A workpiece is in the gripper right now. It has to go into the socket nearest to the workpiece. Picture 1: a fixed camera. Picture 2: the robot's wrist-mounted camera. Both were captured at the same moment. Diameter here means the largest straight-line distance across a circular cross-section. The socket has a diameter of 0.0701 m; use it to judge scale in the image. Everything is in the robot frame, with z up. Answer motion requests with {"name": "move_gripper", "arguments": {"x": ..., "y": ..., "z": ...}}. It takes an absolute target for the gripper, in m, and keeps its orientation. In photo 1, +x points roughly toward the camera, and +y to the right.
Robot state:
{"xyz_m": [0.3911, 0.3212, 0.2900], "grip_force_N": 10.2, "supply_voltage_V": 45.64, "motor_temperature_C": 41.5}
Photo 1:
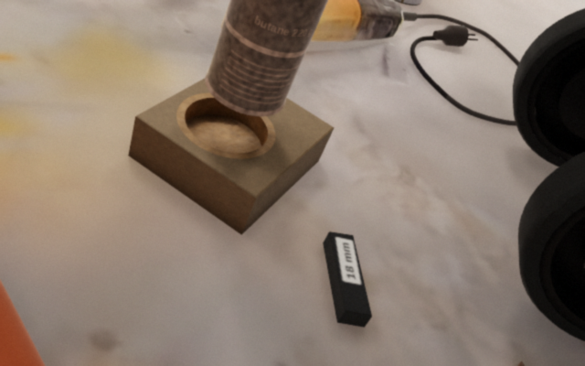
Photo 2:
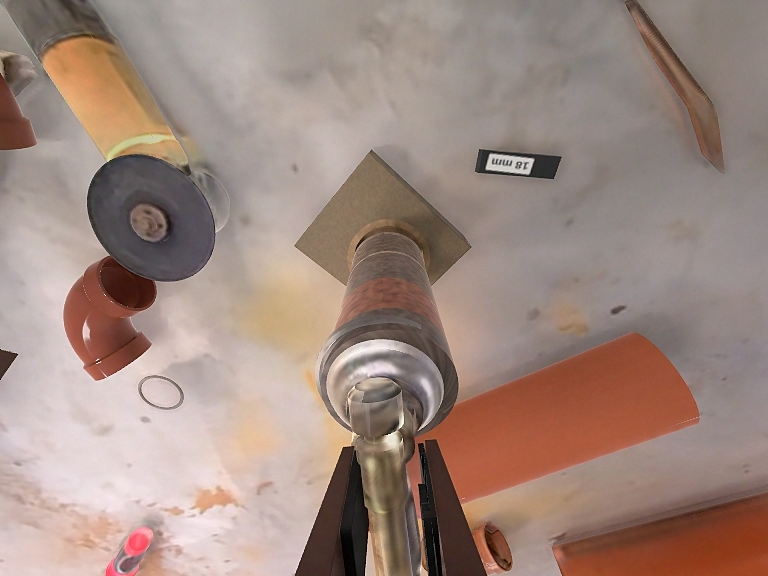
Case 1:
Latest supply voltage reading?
45.64 V
